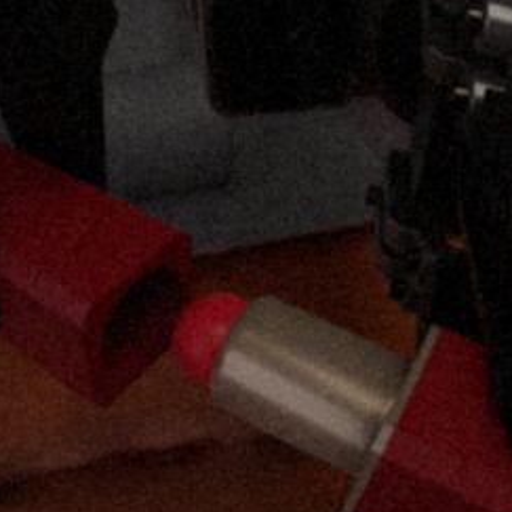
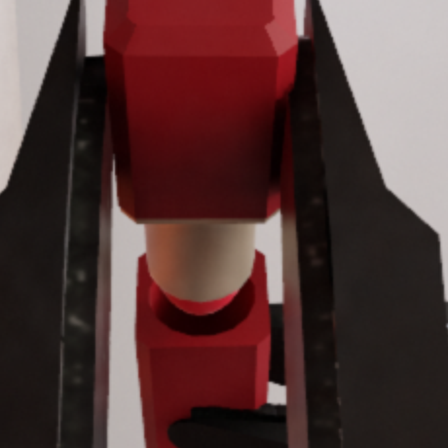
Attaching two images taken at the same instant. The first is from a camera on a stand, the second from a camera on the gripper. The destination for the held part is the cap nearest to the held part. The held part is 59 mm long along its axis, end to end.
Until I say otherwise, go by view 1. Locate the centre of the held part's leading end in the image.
[182, 321]
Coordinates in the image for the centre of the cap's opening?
[143, 322]
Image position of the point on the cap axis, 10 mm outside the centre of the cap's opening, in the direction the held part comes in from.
[203, 360]
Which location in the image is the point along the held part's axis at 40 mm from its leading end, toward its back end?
[464, 459]
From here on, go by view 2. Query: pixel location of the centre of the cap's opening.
[202, 294]
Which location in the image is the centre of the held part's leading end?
[200, 296]
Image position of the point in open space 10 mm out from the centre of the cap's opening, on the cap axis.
[201, 251]
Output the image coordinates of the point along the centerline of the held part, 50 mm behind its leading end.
[200, 43]
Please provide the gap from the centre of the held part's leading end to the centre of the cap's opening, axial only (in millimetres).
4 mm
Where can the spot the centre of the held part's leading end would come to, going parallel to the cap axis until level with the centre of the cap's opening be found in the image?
[200, 312]
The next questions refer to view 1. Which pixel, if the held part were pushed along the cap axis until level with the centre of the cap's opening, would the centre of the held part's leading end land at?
[160, 308]
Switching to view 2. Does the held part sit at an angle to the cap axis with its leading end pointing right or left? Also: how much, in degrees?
left, 1°
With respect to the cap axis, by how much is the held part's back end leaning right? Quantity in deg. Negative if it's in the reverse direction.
1
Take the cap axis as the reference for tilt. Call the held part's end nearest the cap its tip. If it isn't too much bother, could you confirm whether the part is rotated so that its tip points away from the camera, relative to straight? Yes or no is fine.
Yes
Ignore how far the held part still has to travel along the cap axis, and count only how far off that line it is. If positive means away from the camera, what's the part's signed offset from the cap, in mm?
-4 mm
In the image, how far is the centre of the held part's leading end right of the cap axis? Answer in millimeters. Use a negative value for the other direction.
0
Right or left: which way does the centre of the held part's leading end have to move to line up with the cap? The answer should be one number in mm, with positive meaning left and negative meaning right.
0
